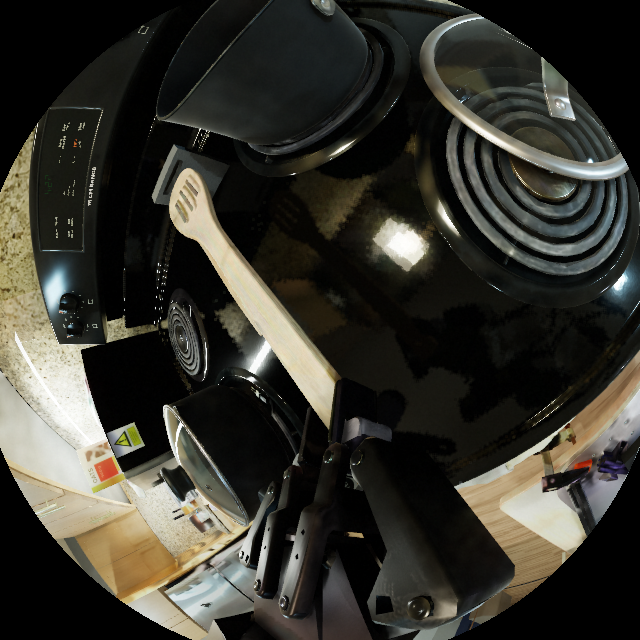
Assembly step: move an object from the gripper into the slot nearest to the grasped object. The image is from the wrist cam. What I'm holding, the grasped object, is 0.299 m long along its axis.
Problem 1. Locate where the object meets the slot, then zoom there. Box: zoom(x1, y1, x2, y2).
zoom(120, 150, 250, 280)
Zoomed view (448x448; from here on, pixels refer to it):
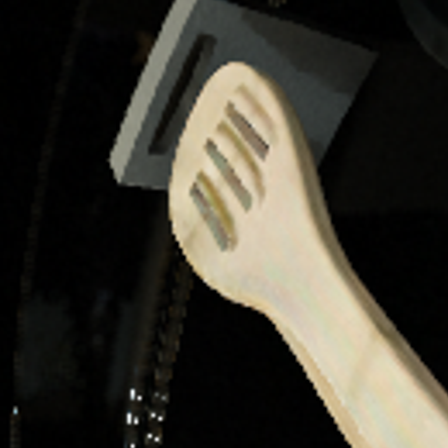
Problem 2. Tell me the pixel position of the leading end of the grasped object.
x=196, y=117
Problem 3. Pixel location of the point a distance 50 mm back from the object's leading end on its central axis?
x=236, y=181
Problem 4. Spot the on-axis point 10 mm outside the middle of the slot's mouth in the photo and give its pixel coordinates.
x=189, y=105
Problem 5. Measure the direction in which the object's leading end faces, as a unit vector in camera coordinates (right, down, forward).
[-0.62, -0.73, 0.28]
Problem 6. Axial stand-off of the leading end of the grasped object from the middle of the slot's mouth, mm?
Can't tell exactly at this size: about 13 to 45 mm. A closer look would settle it.
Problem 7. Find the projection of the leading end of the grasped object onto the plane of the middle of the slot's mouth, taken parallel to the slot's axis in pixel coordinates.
x=178, y=89
